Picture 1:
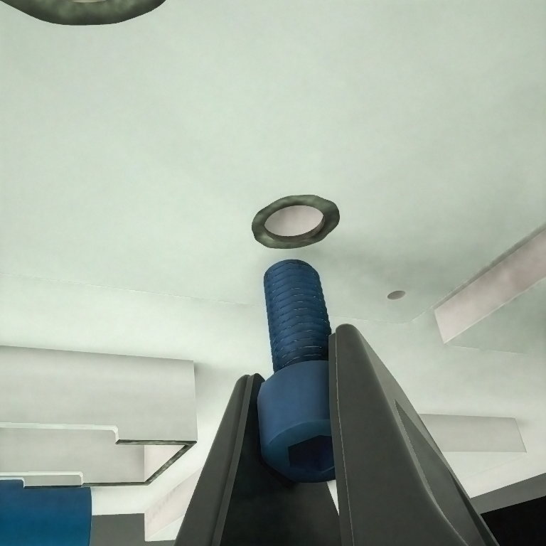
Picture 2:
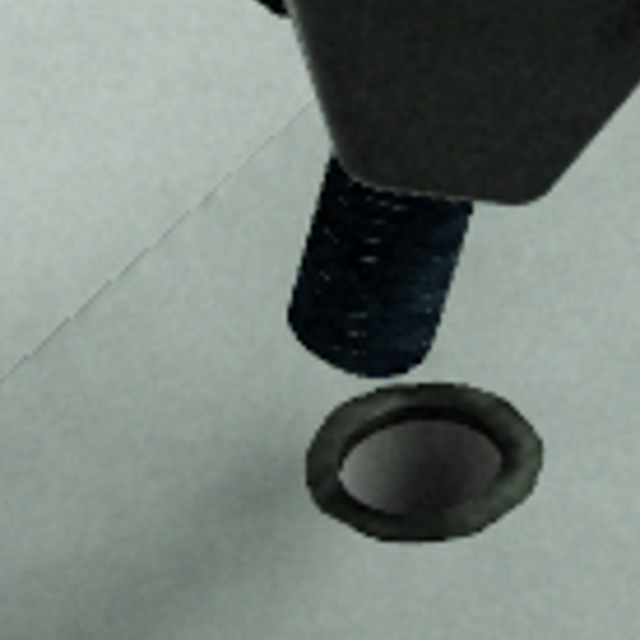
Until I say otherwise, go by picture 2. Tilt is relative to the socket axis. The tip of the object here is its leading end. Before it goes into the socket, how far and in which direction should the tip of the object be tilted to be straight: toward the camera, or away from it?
2.9° toward the camera
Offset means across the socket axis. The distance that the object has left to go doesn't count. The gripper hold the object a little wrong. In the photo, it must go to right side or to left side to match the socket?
Right side
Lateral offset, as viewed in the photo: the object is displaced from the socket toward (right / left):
Left
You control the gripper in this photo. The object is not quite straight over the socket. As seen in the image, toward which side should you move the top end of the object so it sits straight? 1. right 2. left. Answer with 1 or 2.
2
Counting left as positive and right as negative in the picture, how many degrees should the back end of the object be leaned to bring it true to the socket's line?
17.2°
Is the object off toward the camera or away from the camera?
away from the camera
